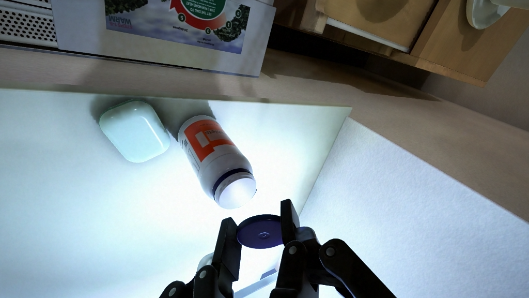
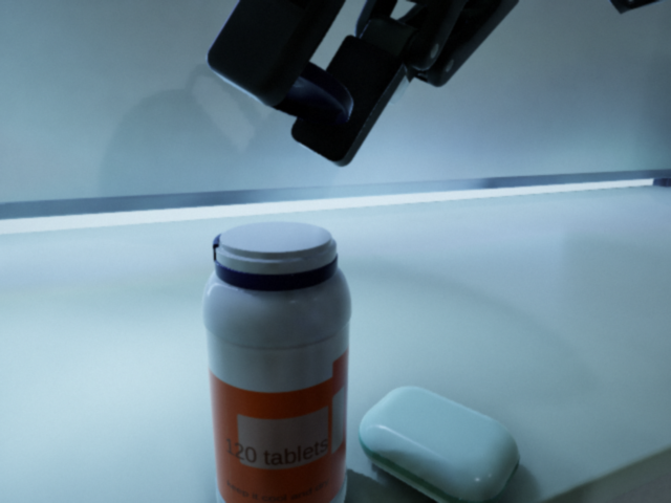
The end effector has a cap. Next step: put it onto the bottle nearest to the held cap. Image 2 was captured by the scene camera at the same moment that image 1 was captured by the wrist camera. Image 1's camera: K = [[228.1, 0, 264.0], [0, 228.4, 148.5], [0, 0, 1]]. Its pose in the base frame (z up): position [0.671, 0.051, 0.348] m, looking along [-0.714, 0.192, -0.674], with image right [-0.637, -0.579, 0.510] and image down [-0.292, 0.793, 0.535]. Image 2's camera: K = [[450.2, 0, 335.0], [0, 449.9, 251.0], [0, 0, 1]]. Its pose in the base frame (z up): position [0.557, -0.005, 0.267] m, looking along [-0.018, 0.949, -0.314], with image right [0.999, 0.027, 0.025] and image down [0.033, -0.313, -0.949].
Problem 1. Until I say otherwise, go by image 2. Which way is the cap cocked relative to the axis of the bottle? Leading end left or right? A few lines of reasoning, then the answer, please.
Leading end at (281, 94)
10 mm back along its center line: (294, 60)
If it were straight, that would be at (281, 55)
The difference has a component of 13.0 px right
At about 3.65 px/mm, that's 13.0 / 3.65 = 3.6 mm
Its tail end leans asin(3.6 / 10) = 21° that way, so its leading end points left
=> left

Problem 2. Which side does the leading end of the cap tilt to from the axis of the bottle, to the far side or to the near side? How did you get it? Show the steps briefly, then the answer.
If it were straight, the cap would be seen about 91° from end-on
It's seen about 107° from end-on
Its tail end leans 107 - 91 = 16° to the far side, so its leading end points to the near side
=> near side

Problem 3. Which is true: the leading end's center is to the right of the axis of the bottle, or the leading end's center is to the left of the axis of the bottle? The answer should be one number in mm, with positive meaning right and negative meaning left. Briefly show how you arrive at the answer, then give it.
Leading end at (281, 94), bottle at (276, 234)
Gap along the axis ≈ 41.8 mm
Pushed straight on, it lands at (283, 237)
Its miss has a component of 6.7 px right
Scale that way ≈ 3.24 px/mm
Offset = 6.7 / 3.24 = 2.1 mm
=> 2.1

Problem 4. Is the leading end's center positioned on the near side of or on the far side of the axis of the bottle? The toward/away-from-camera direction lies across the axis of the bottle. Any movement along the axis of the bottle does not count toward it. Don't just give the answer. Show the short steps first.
Image 2: leading end at (281, 94), bottle at (276, 234)
Image 1: leading end at (264, 229), bottle at (238, 194)
Let g be the gap along the axis, d the offset away from image 2's camera, and s the offset to the right in image 2
s ≈ 2.1 mm
In image 2 it looks 39.1 mm out along the axis: 0.96 g + 0.28 d = 39.1
In image 1 it looks 1.6 mm across the axis (right is positive): -0.78 d - 0.63 s = 1.6
Solving: g = 41.8 mm, d = -3.7 mm
=> near side
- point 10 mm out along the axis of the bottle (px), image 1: (244, 202)
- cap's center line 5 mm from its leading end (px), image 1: (264, 236)
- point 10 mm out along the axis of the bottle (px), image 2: (276, 203)
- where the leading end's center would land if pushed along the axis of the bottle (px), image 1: (238, 191)
